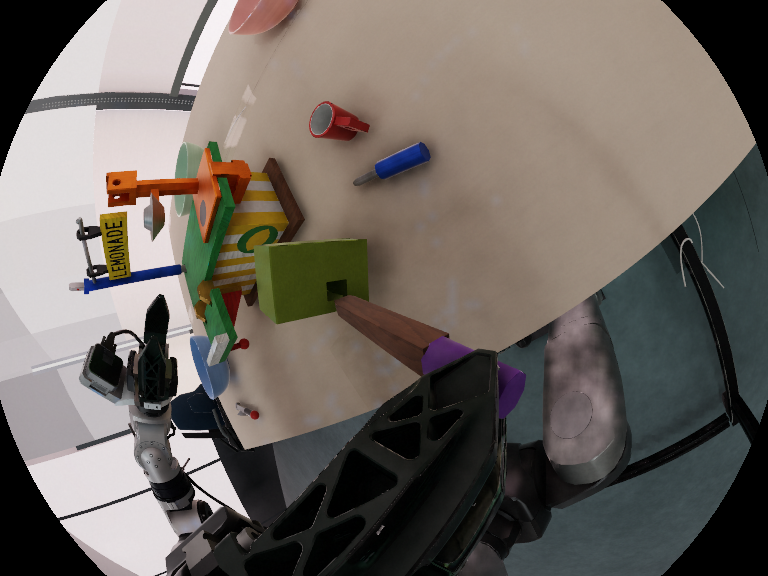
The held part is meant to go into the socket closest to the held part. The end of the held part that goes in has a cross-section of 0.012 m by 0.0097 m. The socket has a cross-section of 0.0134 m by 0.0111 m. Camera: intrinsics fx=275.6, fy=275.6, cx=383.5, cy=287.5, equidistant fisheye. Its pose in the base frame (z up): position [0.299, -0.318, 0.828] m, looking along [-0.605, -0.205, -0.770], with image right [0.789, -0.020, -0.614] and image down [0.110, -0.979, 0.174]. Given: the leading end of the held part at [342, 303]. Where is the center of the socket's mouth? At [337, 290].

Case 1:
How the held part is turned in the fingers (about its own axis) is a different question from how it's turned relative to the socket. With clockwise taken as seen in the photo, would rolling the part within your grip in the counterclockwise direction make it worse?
No

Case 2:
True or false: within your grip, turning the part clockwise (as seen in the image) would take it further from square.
True

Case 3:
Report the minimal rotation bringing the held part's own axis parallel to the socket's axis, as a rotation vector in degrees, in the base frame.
[-1, 6, 2]

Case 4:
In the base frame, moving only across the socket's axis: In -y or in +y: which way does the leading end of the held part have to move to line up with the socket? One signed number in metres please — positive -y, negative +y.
-0.0053

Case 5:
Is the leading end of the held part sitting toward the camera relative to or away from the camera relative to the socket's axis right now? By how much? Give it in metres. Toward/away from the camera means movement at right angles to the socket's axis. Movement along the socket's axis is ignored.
toward, 0.0002 m

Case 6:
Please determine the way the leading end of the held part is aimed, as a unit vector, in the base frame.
[-0.95, 0.04, -0.32]

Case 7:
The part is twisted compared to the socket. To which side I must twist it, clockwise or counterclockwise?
Clockwise

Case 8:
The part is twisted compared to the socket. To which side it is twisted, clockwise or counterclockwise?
Counterclockwise

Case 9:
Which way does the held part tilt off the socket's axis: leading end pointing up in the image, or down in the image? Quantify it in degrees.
up, 4.5 deg

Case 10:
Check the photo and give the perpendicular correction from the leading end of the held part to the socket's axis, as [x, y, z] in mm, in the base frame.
[0.6, 5.3, -2.7]
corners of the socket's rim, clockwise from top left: [326, 282], [346, 279], [347, 297], [327, 301]
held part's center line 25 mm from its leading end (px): [365, 316]
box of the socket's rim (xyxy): [326, 279, 347, 301]
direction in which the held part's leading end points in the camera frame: [-0.55, -0.20, 0.81]
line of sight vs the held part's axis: 29.2 deg
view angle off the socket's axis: 31.0 deg
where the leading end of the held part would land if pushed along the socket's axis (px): [333, 299]
